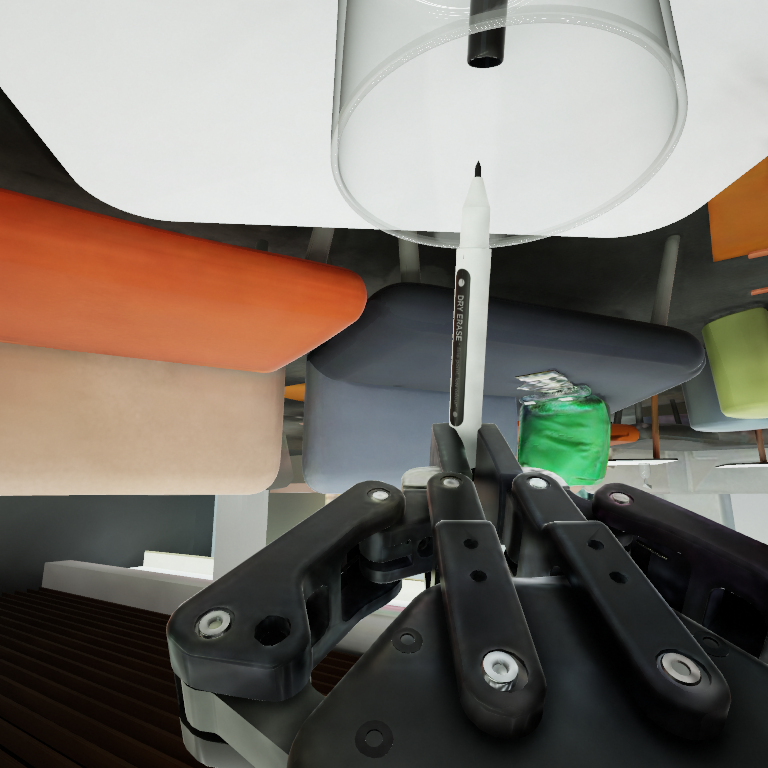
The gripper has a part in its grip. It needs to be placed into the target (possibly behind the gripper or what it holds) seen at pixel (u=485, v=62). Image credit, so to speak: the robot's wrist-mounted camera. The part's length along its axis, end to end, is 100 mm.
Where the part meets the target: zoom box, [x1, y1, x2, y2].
[360, 20, 650, 310]
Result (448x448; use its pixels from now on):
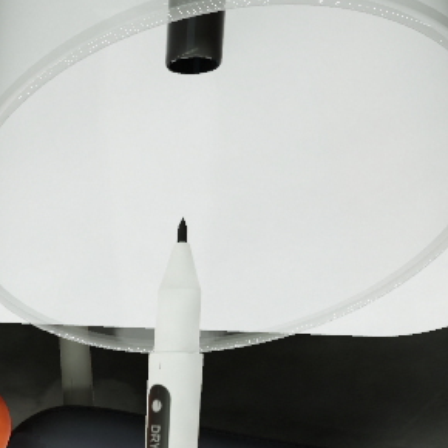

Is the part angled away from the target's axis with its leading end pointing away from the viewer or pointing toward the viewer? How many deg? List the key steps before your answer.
If it were straight, the part would be seen about 82° from end-on
It's seen about 77° from end-on
Its rear end leans 82 - 77 = 5° toward the viewer, so its leading end points away from the viewer
So: 5° away

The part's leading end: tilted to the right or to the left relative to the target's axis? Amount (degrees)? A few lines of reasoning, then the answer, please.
Leading end at x=183, y=216
30 mm back along its center line: x=175, y=375
If it were straight, that would be at x=174, y=375
The difference has a component of 0.9 px to the right
At about 5.02 px/mm, that's 0.9 / 5.02 = 0.2 mm
Its rear end leans asin(0.2 / 30) = 0° that way
So: 0°
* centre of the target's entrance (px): x=193, y=65
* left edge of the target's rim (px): x=168, y=66
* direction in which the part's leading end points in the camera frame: [0.02, -0.98, -0.20]
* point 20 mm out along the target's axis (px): x=186, y=184
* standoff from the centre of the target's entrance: 25.4 mm
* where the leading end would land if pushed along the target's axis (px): x=191, y=66
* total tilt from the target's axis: 5°
